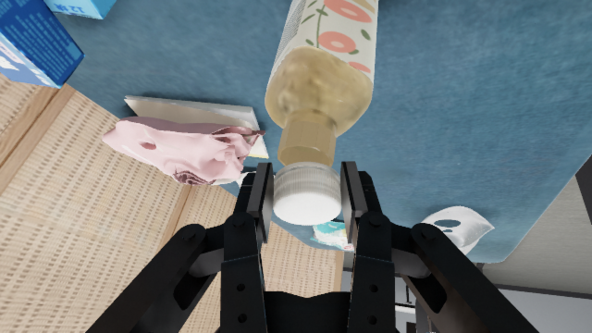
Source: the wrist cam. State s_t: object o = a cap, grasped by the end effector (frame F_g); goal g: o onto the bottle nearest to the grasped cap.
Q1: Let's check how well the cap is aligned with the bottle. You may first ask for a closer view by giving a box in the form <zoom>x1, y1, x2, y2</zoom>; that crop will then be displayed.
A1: <zoom>260, 130, 370, 240</zoom>
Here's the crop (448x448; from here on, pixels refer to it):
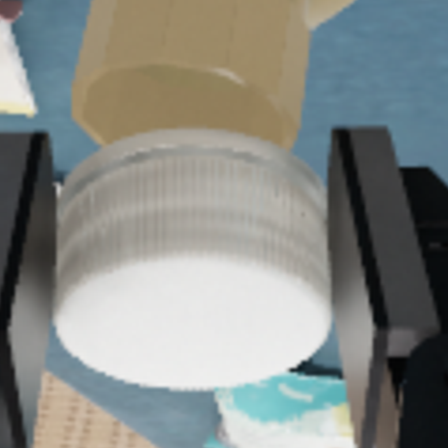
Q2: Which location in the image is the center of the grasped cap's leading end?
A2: (191, 211)
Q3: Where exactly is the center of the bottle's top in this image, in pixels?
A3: (182, 122)
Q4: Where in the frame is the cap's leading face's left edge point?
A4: (55, 204)
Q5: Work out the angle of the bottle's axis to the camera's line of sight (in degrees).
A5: 61
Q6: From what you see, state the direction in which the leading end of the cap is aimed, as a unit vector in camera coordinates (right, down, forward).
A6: [0.02, -0.79, 0.61]
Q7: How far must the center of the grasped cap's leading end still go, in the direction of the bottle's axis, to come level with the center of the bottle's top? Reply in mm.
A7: 10.1 mm
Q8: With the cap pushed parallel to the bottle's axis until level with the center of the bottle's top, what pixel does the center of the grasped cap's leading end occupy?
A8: (201, 147)
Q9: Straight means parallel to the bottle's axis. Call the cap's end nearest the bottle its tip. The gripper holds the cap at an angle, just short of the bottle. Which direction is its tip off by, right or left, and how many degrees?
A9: Left, 8 degrees
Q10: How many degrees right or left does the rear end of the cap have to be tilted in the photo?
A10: 8° left.
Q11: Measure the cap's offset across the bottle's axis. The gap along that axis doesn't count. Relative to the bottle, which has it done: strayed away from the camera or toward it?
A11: away
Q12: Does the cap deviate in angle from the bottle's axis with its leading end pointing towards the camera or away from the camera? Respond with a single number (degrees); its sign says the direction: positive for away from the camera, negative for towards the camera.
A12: 10
